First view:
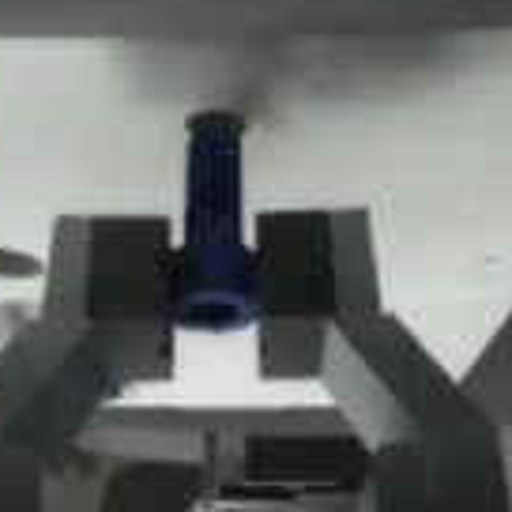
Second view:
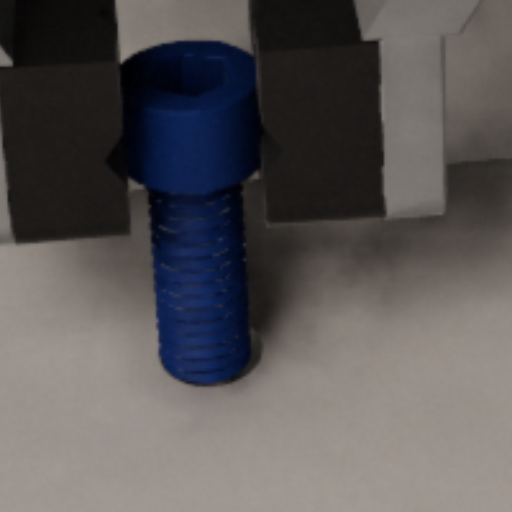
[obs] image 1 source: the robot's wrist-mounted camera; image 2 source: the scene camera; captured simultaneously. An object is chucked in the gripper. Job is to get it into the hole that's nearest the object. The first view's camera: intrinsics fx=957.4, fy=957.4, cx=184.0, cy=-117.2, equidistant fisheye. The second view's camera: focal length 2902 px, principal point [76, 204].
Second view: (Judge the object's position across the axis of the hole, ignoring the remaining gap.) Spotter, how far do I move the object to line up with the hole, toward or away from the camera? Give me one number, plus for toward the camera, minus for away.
-2.5 mm

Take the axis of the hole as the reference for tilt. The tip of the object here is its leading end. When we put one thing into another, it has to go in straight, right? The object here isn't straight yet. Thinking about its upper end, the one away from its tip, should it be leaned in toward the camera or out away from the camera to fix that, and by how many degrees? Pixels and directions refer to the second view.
In toward the camera, 9 degrees.

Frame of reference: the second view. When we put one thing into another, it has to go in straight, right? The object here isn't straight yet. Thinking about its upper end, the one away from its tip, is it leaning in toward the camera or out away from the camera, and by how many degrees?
Out away from the camera, 9 degrees.
